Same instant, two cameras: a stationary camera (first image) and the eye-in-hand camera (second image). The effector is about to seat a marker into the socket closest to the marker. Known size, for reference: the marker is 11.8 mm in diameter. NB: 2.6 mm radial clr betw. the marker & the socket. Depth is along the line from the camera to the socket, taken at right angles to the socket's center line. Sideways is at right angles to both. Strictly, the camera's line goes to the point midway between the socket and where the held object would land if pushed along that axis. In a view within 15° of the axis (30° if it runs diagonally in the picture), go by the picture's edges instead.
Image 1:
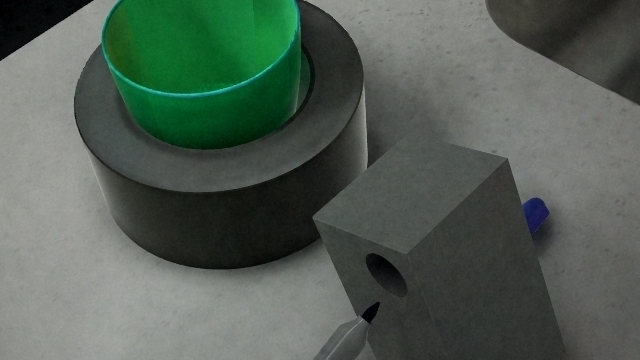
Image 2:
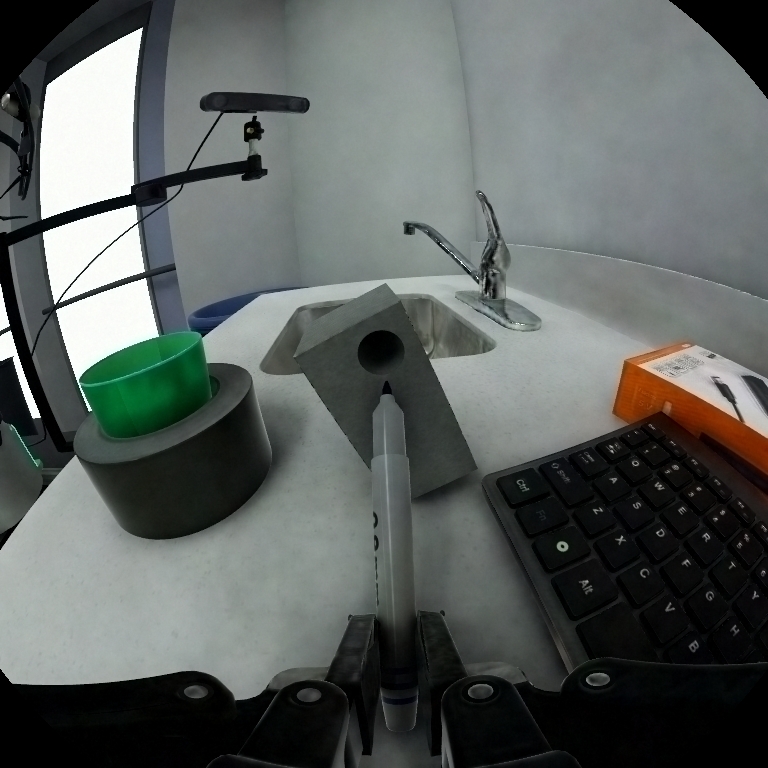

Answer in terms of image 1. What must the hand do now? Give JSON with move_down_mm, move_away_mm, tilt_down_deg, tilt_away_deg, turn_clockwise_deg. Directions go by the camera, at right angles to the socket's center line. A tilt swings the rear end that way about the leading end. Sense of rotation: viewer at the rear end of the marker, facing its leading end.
{"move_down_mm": -4.4, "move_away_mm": -7.9, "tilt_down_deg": -8, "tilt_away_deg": -32, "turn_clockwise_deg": 0}
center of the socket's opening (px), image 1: [386, 275]
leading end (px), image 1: [379, 301]
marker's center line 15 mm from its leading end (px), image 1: [349, 339]
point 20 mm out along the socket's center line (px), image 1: [341, 317]
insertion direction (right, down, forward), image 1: [0.69, -0.59, 0.43]
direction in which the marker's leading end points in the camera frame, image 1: [0.61, -0.79, -0.09]
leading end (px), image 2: [386, 380]
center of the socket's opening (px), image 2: [381, 353]
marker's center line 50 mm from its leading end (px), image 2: [392, 522]
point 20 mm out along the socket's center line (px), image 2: [387, 375]
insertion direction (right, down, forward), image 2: [-0.10, -0.42, 0.90]
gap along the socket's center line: 4 mm
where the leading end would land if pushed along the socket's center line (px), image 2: [385, 375]
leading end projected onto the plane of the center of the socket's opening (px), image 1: [388, 292]
